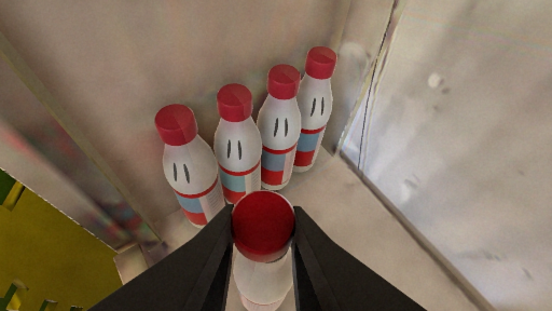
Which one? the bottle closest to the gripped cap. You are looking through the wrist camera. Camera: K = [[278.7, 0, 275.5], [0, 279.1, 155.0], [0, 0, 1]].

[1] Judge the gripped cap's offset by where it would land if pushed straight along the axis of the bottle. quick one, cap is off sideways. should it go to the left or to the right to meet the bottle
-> to the right
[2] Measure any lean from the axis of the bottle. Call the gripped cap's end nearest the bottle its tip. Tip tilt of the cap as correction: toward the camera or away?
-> As correction, the tip should be tilted 5° toward the camera.
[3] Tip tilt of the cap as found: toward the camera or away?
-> As found, the tip is tilted 5° away from the camera.
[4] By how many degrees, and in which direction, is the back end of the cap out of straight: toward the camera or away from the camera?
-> 5°, toward the camera
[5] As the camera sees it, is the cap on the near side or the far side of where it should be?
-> the near side
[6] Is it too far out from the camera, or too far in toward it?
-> Too far in toward the camera, 4.0 mm.
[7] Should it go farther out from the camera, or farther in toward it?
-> Farther out from the camera, 4.0 mm.
